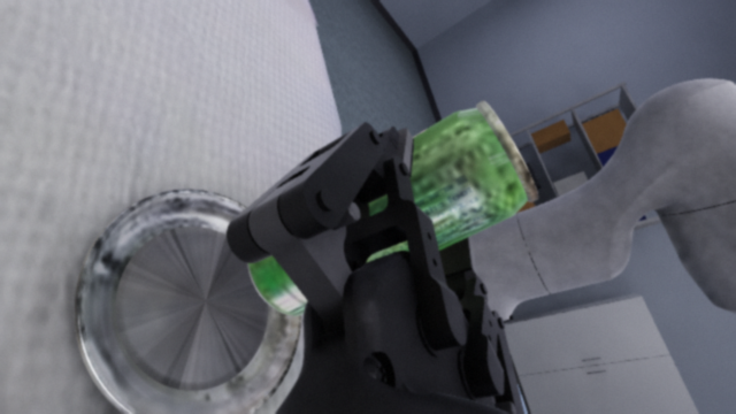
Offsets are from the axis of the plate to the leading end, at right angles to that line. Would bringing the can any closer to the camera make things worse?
No

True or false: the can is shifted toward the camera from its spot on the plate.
False

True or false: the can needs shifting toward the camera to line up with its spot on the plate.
True

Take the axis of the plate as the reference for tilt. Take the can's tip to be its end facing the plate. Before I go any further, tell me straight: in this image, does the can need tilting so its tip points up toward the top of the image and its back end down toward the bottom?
Yes

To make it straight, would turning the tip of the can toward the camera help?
No

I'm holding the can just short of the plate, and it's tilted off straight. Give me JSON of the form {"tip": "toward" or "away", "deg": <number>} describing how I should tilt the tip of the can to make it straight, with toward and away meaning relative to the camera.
{"tip": "away", "deg": 8.5}
